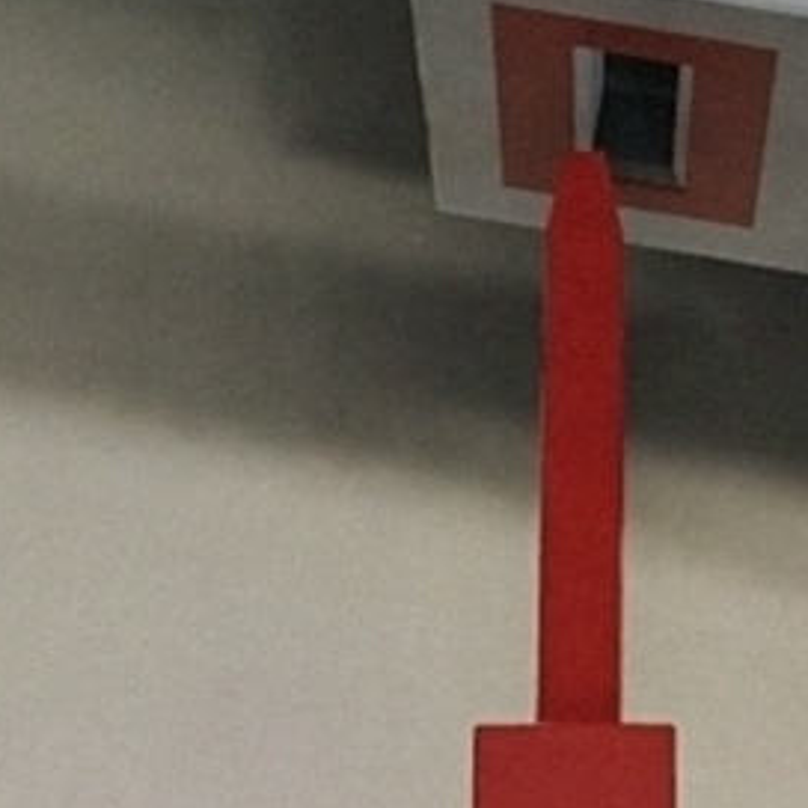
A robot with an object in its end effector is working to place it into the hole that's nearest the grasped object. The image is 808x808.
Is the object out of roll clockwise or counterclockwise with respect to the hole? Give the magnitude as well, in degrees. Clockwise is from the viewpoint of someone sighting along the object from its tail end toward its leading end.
counterclockwise, 3 degrees

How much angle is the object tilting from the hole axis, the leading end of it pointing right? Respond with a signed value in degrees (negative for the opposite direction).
-9

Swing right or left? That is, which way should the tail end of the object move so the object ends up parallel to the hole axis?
left

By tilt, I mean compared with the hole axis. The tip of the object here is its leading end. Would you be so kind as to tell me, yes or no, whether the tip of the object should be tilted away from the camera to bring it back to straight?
No

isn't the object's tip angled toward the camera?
no

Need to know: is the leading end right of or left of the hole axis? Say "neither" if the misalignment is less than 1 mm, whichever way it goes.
left

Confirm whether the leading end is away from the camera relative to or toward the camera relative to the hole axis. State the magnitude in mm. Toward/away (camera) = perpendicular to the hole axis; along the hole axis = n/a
away, 3.8 mm

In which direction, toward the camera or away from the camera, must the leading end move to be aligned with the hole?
toward

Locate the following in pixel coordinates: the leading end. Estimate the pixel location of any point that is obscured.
(586, 180)

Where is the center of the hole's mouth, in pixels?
(631, 120)

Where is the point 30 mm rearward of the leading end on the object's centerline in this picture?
(582, 704)

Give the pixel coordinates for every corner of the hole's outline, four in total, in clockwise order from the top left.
(584, 52), (684, 70), (673, 182), (582, 165)

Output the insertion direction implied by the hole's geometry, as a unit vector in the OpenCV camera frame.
[0.17, -0.98, 0.11]

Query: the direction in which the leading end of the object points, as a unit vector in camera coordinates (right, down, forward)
[0.00, -0.96, 0.30]

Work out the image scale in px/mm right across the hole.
19.5

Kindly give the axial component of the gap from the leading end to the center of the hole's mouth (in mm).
2.0 mm

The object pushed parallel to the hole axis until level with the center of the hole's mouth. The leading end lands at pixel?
(593, 144)

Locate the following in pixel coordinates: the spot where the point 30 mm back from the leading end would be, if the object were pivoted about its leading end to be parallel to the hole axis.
(483, 731)
